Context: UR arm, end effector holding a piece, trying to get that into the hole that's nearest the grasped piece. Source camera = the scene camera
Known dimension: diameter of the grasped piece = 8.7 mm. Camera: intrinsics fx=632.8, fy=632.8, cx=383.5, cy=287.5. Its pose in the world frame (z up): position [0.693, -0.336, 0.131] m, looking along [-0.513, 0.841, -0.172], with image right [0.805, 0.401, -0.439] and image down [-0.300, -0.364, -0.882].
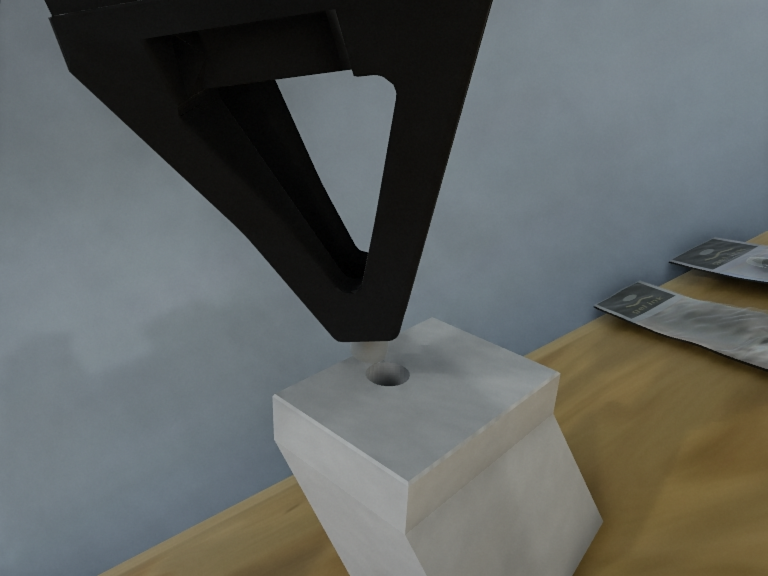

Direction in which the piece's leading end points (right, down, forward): [-0.18, 0.80, 0.57]
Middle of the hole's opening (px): (387, 373)
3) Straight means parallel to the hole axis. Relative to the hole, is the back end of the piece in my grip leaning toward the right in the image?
Yes
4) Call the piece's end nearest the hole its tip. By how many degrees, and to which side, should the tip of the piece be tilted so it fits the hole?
8° to the right
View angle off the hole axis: 58°
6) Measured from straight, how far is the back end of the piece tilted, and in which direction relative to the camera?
11°, toward the camera
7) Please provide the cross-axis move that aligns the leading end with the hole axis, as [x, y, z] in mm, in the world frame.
[4.2, 0.7, -2.5]
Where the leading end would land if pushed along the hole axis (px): (367, 370)
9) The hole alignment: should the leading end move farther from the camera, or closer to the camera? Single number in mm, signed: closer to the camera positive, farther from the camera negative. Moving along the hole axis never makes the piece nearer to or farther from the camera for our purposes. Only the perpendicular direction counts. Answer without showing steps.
+1.3
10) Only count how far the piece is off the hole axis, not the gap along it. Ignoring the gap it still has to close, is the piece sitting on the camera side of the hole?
No
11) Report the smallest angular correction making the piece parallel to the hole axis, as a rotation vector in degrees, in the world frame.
[-6, -12, 4]
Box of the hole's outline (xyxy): [365, 362, 410, 386]
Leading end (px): (368, 350)
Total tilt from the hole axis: 14°
